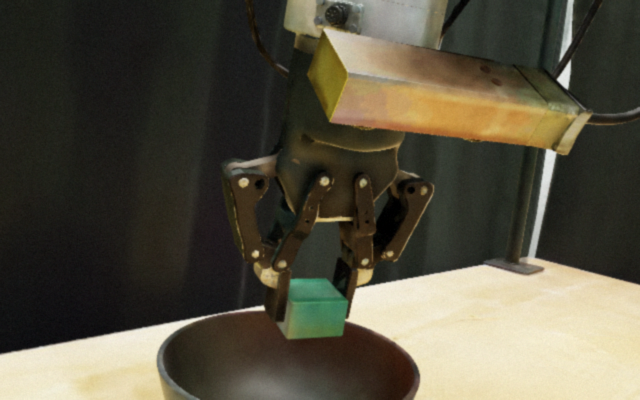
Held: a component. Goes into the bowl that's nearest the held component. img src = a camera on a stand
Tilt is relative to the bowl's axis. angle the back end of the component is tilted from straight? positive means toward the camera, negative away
+6°
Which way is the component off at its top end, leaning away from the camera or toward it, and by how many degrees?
Toward the camera, 6°
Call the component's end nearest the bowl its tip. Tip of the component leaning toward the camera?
No
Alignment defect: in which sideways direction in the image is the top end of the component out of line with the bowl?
Right
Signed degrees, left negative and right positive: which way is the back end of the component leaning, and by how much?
+3°
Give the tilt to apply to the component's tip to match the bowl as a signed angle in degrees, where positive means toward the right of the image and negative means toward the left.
+3°
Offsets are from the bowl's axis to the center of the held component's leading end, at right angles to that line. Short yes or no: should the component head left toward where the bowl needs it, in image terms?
Yes
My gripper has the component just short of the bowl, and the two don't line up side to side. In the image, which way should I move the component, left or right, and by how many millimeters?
Left, 8 mm
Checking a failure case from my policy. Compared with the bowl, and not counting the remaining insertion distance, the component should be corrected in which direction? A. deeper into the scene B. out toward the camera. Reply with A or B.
B
